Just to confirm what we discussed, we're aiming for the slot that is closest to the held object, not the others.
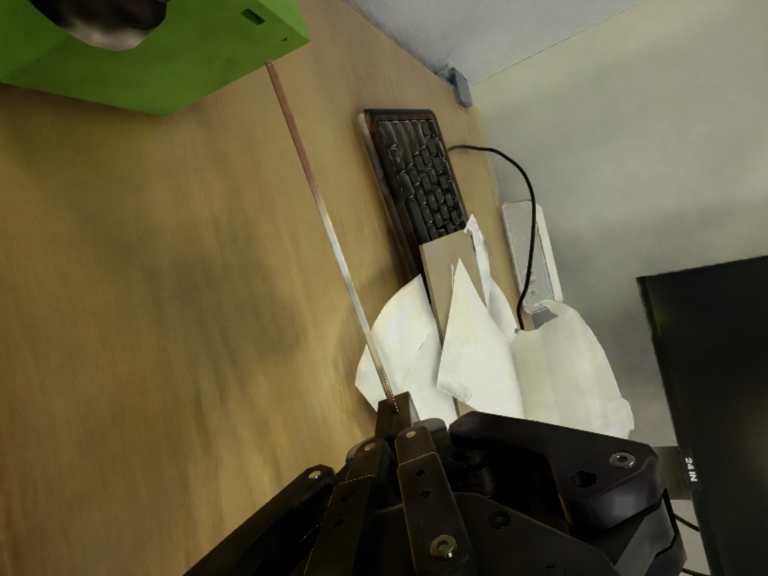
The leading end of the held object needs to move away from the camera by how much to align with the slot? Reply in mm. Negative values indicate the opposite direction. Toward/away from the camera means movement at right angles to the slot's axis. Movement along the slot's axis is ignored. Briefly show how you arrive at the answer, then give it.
Leading end at [269, 63], slot at [253, 17]
Gap along the axis ≈ 14.9 mm
Pushed straight in, it lands at [254, 22]
Its miss has a component of 5.0 px further from the camera
Scale that way ≈ 1.52 px/mm
Offset = 5.0 / 1.52 = 3.3 mm
Answer: -3.3
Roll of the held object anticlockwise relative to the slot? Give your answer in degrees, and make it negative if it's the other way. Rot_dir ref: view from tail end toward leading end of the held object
-22
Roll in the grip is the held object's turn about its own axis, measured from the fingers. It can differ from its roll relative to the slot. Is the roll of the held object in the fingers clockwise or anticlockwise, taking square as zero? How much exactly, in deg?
Clockwise, 9°
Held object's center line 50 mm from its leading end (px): [317, 196]
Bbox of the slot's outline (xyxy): [240, 8, 264, 25]
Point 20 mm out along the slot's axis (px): [273, 74]
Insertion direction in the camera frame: [-0.33, -0.93, -0.14]
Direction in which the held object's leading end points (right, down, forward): [-0.33, -0.93, -0.15]
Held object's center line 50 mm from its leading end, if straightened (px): [317, 196]
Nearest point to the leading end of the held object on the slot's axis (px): [268, 60]
